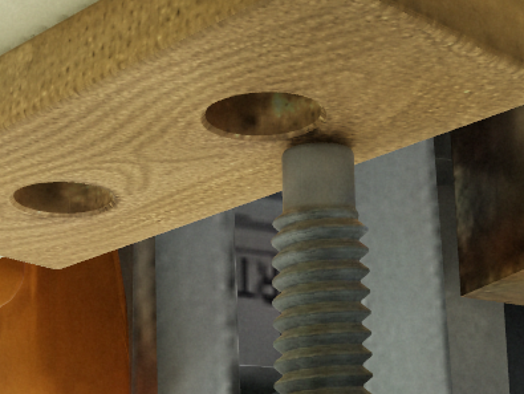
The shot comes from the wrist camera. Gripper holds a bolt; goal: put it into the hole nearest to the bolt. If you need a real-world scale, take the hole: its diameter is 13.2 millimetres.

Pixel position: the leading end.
(317, 150)
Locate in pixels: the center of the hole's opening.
(263, 117)
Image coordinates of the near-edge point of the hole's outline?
(261, 93)
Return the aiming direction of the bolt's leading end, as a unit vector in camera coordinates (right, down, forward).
[0.01, -0.98, 0.19]
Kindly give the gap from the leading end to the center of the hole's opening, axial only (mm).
0.7 mm
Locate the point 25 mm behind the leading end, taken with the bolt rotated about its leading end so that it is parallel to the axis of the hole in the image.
(326, 356)
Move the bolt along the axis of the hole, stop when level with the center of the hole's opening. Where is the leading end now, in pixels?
(317, 144)
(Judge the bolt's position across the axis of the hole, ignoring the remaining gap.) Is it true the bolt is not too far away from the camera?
No
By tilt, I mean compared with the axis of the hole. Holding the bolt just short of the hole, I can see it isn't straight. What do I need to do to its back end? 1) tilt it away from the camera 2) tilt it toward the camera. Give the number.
2
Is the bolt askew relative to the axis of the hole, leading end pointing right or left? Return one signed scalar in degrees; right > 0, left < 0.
+1
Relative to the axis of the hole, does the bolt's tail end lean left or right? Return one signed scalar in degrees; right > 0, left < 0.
-1
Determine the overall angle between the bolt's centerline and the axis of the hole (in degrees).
7°
